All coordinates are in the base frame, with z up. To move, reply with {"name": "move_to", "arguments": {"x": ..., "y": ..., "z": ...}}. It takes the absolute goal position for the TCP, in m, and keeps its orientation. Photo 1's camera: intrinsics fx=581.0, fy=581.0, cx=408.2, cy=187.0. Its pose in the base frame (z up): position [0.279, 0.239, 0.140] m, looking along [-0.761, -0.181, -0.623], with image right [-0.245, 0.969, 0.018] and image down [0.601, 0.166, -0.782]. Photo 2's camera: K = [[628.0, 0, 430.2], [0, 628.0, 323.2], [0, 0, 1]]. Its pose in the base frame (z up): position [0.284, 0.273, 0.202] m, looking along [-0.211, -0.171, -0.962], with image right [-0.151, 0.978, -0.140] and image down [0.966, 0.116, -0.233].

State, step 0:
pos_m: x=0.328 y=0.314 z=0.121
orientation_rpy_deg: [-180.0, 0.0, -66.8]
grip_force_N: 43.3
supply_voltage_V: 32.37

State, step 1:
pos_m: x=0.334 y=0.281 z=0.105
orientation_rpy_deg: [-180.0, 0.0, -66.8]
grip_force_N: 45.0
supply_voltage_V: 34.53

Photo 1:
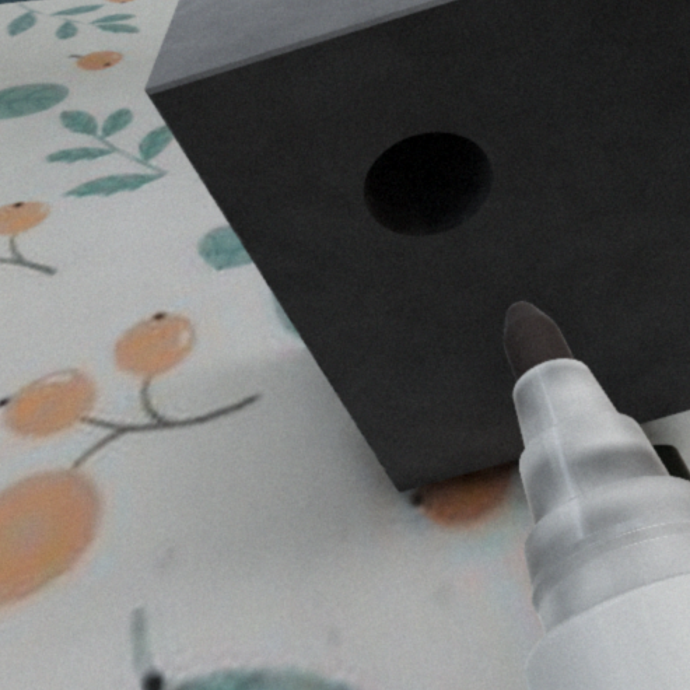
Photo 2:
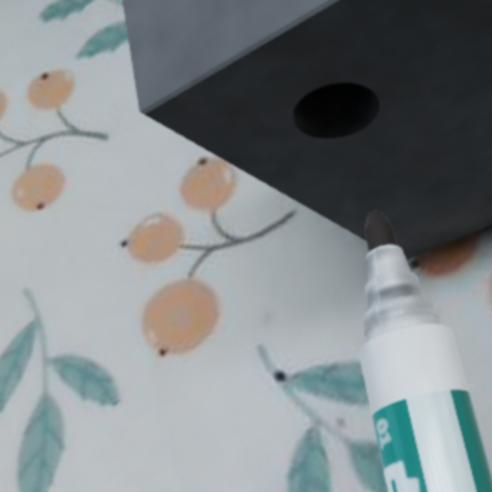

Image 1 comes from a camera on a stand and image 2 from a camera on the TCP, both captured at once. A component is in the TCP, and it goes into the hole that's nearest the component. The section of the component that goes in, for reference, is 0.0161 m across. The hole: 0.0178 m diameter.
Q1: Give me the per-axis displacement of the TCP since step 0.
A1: x=0.006 y=-0.033 z=-0.016
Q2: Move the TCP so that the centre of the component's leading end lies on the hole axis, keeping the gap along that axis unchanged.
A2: {"name": "move_to", "arguments": {"x": 0.335, "y": 0.278, "z": 0.099}}
